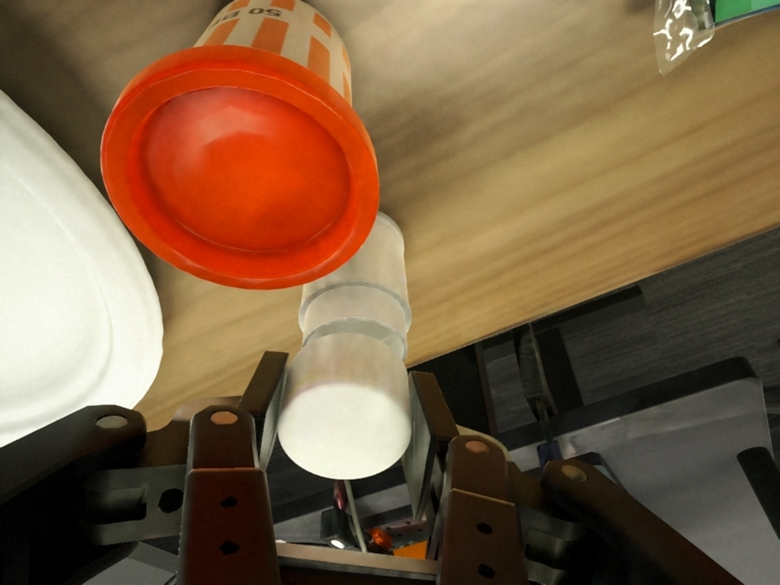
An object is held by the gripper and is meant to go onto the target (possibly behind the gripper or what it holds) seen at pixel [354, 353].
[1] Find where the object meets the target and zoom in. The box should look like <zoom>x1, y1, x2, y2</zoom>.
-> <zoom>210, 320, 460, 570</zoom>
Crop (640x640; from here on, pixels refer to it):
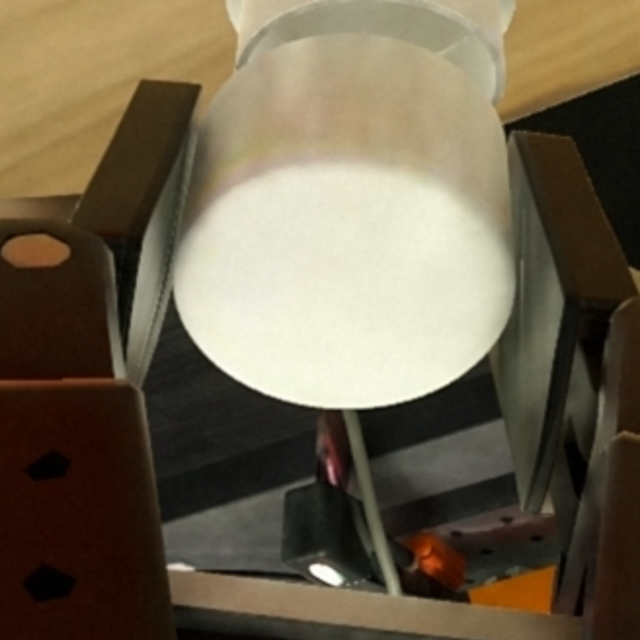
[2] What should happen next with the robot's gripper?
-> Swing the object's tail end 15.0 deg farther from the camera, pivoting on its leading end. Move the object 1.7 mm right and 1.5 mm closer to the camera. Then push it straight on.
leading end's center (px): (352,159)
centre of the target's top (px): (370,84)
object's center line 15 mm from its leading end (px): (346,260)
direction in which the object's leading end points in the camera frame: [-0.03, -0.51, 0.86]
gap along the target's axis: 8.7 mm
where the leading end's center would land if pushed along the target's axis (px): (354,93)
